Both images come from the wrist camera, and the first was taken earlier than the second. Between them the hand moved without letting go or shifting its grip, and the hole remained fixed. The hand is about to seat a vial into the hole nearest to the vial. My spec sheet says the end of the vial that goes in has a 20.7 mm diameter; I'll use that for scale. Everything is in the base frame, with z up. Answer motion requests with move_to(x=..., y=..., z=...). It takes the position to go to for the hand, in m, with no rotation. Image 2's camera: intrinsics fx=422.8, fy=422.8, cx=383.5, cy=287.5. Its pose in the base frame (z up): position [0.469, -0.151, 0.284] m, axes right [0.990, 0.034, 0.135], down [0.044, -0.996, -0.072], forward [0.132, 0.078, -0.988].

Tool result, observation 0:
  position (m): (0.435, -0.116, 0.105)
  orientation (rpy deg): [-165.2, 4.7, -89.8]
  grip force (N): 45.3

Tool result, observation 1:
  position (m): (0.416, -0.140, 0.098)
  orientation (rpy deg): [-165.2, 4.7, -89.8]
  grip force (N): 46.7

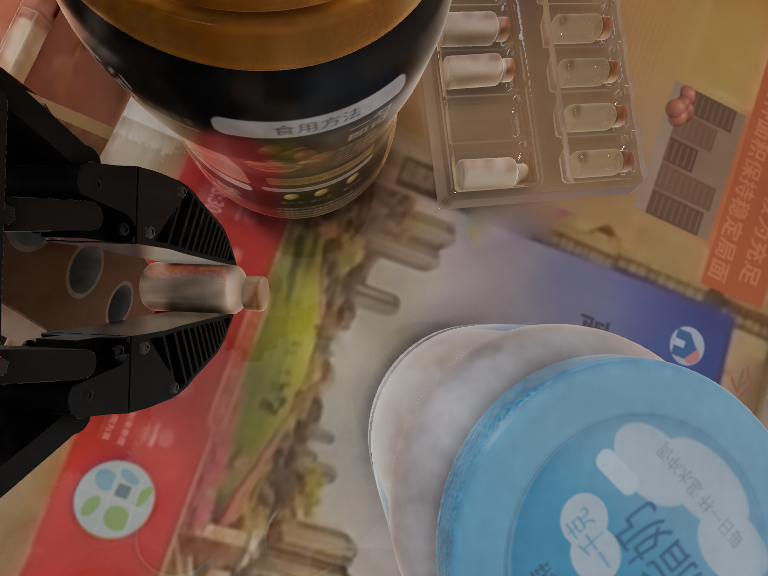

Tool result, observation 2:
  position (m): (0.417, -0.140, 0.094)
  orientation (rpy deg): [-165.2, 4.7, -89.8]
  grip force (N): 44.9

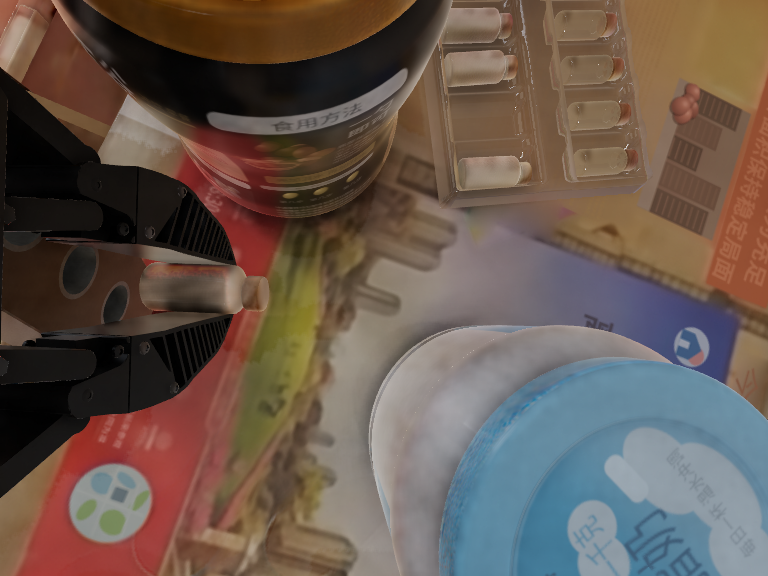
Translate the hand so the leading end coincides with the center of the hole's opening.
move_to(x=0.388, y=-0.134, z=0.094)
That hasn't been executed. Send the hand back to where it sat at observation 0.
move_to(x=0.435, y=-0.116, z=0.105)
